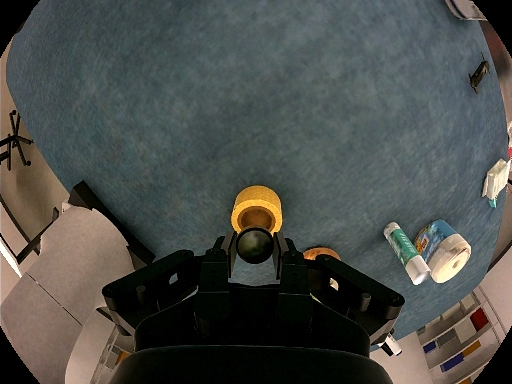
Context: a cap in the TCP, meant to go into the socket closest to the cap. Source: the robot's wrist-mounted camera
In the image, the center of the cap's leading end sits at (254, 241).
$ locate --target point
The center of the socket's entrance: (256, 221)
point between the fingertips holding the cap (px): (254, 246)
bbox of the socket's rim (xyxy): [240, 208, 271, 233]
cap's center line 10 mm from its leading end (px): (254, 244)
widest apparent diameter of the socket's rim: 31 px
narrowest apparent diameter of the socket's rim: 25 px
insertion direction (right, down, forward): [0.06, -0.46, 0.88]
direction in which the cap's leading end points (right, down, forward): [0.02, -0.01, 1.00]
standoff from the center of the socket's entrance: 40.3 mm
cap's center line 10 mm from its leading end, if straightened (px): (254, 249)
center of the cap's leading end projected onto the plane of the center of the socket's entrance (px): (257, 214)
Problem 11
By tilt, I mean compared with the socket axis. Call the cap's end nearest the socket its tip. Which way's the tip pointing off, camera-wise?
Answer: Away from the camera.
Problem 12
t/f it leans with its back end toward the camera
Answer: true
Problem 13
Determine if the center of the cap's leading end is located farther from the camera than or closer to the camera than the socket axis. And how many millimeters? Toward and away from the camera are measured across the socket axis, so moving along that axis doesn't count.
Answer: closer, 9.1 mm
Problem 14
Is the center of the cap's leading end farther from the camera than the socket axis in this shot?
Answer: no
